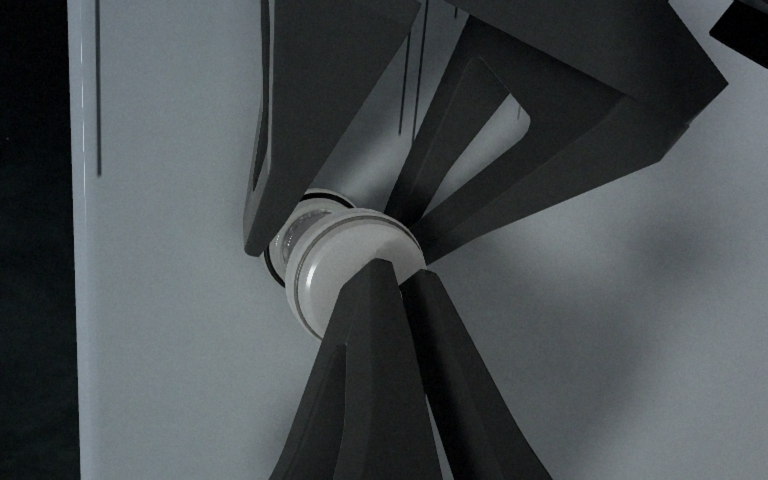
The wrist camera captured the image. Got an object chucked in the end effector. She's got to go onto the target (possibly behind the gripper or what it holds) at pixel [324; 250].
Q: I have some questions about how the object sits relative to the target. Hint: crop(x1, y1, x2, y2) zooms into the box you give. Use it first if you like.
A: crop(210, 130, 470, 390)
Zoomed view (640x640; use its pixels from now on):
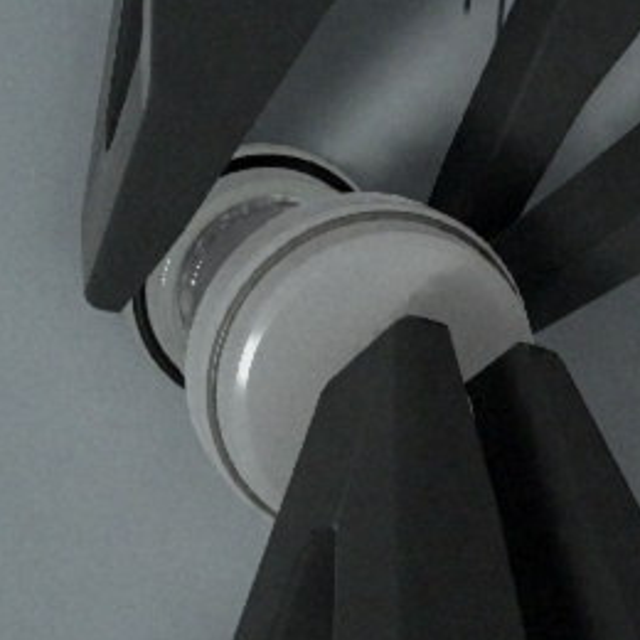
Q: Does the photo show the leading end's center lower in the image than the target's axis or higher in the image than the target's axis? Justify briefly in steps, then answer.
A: Leading end at [352, 359], target at [281, 296]
Gap along the axis ≈ 25.9 mm
Pushed straight on, it lands at [267, 285]
Its miss has a component of 12.6 px up in the image
Scale that way ≈ 9.33 px/mm
Offset = 12.6 / 9.33 = 1.4 mm
=> Higher
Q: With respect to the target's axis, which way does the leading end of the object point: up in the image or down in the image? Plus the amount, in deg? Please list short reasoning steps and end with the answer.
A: Leading end at [352, 359]
10 mm back along its center line: [391, 393]
If it were straight, that would be at [394, 395]
The difference has a component of 2.2 px up in the image
At about 11.74 px/mm, that's 2.2 / 11.74 = 0.2 mm
Its tail end leans asin(0.2 / 10) = 1° that way, so its leading end points down in the image
=> Down, 1°
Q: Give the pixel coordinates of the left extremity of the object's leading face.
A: [183, 379]
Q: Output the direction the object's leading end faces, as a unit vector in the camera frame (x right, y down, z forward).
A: [-0.36, -0.22, 0.91]
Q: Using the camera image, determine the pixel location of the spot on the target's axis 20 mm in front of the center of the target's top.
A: [345, 352]
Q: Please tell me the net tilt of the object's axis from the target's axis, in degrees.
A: 2°
